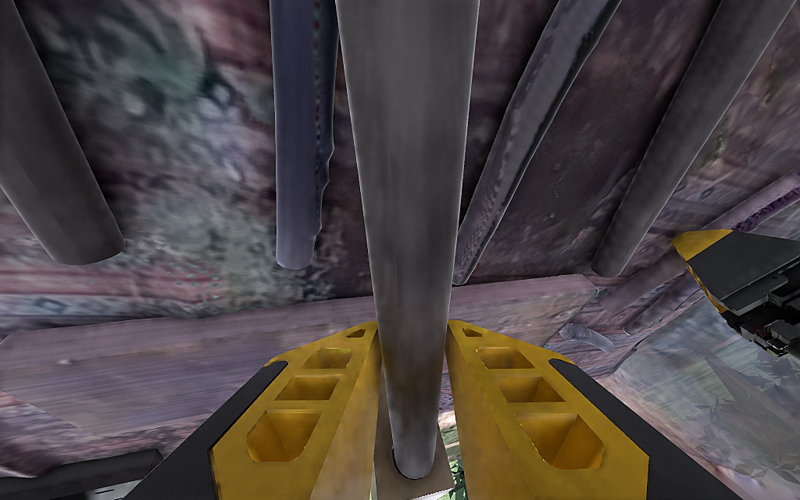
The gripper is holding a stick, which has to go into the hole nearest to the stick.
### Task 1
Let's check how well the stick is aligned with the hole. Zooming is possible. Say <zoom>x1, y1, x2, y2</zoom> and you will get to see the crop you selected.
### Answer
<zoom>370, 320, 550, 500</zoom>
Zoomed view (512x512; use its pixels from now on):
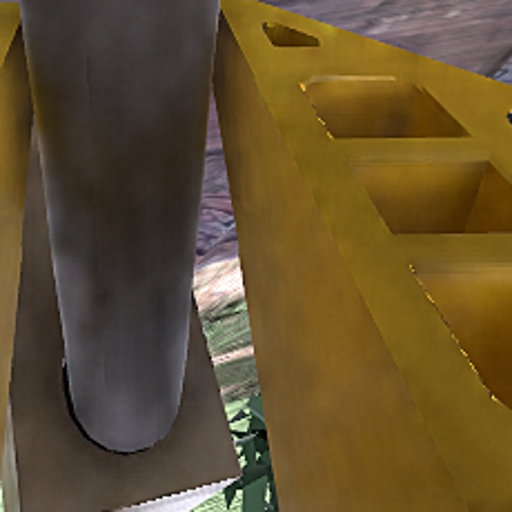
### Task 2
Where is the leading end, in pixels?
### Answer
[125, 378]
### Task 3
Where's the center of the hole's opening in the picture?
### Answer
[121, 376]
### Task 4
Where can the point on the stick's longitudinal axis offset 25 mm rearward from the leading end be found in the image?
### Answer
[124, 326]
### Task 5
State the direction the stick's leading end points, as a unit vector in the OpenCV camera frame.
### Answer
[0.04, 0.84, 0.54]
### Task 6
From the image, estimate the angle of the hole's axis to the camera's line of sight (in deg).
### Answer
15 degrees
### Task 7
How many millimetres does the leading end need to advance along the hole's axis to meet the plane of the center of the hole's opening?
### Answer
Hard to tell when looking along the axis: about 0 to 16 mm. A look from the side would settle it.
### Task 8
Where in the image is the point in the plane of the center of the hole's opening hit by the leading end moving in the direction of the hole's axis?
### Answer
[120, 386]
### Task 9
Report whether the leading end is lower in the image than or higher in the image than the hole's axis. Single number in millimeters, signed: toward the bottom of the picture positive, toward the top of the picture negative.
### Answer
1.6
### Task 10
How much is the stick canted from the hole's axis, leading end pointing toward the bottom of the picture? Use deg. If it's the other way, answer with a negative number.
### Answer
6
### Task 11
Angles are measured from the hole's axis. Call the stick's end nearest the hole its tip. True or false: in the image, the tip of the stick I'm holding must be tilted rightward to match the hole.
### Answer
False
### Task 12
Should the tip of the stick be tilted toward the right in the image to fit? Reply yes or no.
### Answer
no
